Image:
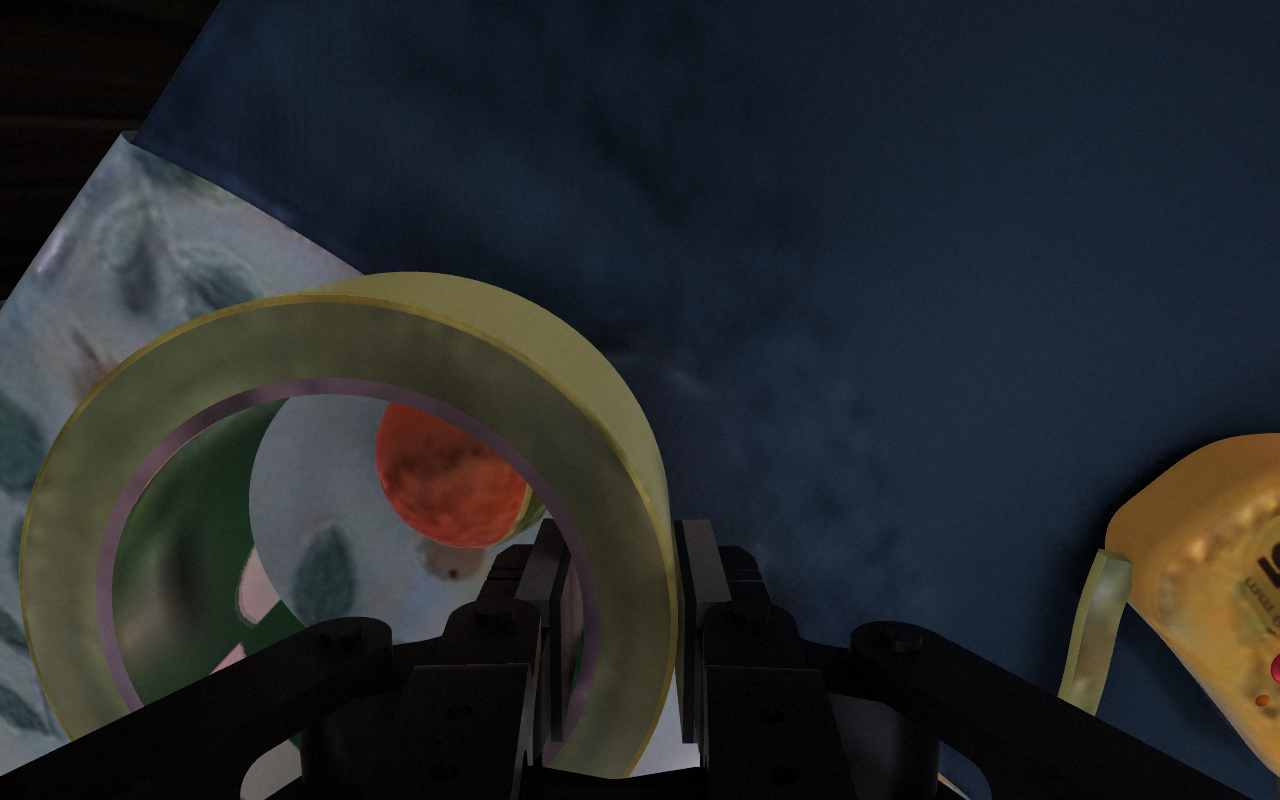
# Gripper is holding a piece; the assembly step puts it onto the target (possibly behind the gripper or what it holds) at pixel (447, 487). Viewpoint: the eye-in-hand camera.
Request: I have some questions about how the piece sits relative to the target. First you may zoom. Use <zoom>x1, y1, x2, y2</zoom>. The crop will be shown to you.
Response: <zoom>50, 40, 810, 800</zoom>
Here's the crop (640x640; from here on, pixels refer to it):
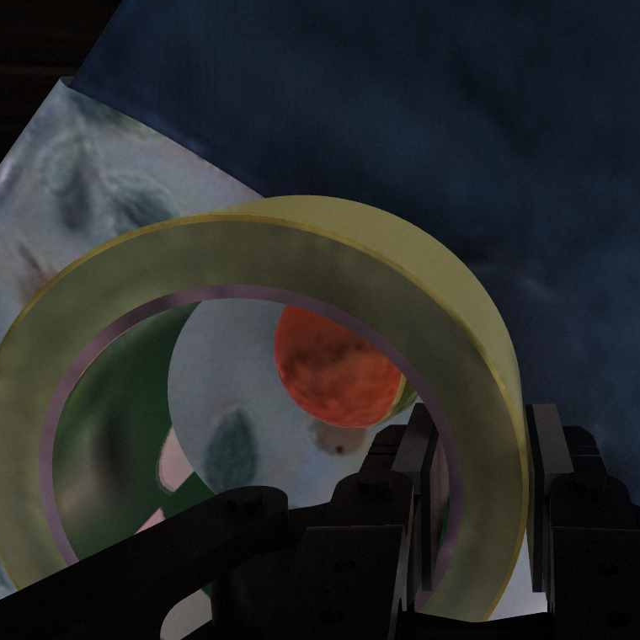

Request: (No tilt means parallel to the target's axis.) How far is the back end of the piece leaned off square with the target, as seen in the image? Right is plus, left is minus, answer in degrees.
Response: 3°

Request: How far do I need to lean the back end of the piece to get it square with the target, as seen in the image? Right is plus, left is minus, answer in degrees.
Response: -3°

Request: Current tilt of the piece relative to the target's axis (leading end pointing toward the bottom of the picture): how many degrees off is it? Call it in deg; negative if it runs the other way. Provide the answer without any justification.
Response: 4

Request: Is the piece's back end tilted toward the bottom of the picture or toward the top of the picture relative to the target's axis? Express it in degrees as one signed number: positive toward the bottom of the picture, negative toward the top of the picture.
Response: -4
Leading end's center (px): (315, 403)
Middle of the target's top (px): (335, 376)
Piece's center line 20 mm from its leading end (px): (292, 434)
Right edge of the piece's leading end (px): (521, 404)
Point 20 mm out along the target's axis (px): (312, 406)

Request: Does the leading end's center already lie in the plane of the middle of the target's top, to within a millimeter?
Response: No
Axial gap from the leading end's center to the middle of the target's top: 17.7 mm
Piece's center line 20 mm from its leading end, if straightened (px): (288, 439)
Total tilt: 5°
